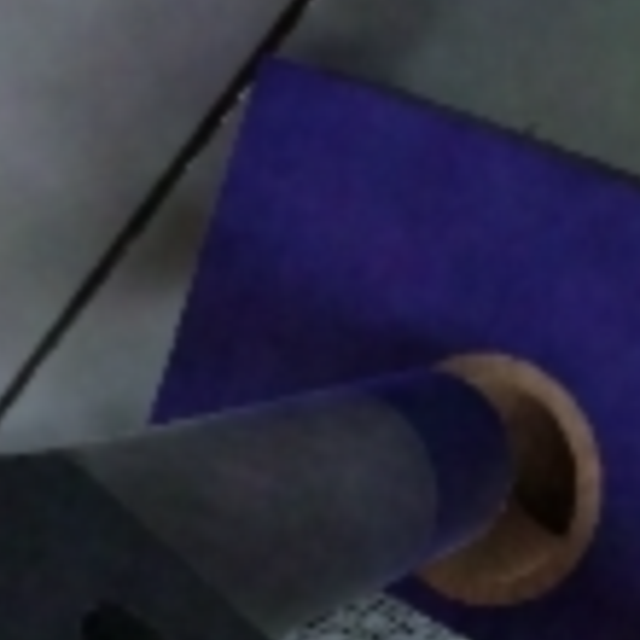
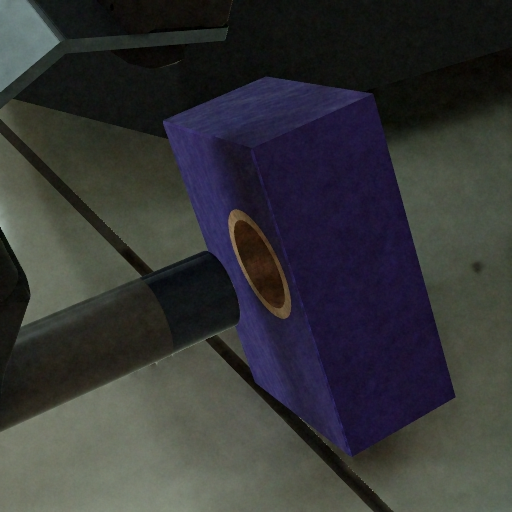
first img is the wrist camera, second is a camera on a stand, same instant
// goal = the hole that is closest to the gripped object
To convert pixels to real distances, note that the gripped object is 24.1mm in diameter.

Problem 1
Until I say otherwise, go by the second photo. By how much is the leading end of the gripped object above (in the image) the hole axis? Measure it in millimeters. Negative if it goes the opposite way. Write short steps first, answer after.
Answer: Leading end at (220,288), hole at (258,264)
Gap along the axis ≈ 12.6 mm
Pushed straight in, it lands at (256,270)
Its miss has a component of 4.1 px down in the image
Scale that way ≈ 3.37 px/mm
Offset = 4.1 / 3.37 = 1.2 mm
Answer: -1.2

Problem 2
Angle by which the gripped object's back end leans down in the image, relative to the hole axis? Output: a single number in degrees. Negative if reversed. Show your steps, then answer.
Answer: Leading end at (220,288)
50 mm back along its center line: (63,356)
If it were straight, that would be at (65,364)
The difference has a component of 8.2 px up in the image
At about 3.6 px/mm, that's 8.2 / 3.6 = 2.3 mm
Its back end leans asin(2.3 / 50) = 3° that way, so its leading end points down in the image
Answer: -3

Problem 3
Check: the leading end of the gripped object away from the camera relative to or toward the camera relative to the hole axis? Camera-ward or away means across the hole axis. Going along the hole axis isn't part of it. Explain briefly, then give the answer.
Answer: The second photo: leading end at (220,288), hole at (258,264)
The first photo: leading end at (430,459), hole at (482,480)
Let g be the gap along the axis, d the offset away from the second photo's camera, and s the offset downward in the second photo
s ≈ 1.2 mm
In the second photo it looks 13.2 mm out along the axis: 0.95 g + 0.31 d = 13.2
In the first photo it looks -4.4 mm across the axis (down is positive): -0.96 d - 0.27 s = -4.4
Solving: g = 12.5 mm, d = 4.2 mm
Answer: Away

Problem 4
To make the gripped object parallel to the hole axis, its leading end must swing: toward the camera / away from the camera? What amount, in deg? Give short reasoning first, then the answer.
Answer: If it were straight, the gripped object would be seen about 75° from end-on
It's seen about 71° from end-on
Its back end leans 75 - 71 = 4° toward the camera, so its leading end points away from the camera
Answer: Toward, 4 degrees
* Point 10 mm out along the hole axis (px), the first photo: (448,489)
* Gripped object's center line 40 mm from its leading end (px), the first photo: (257,521)
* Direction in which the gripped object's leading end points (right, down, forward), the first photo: [0.58, -0.02, 0.82]
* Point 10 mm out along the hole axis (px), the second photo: (229,278)
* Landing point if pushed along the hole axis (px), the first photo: (474,450)

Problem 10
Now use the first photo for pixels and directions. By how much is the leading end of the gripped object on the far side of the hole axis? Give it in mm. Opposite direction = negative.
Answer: +0.1

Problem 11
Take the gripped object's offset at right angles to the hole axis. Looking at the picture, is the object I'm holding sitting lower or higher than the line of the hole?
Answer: higher
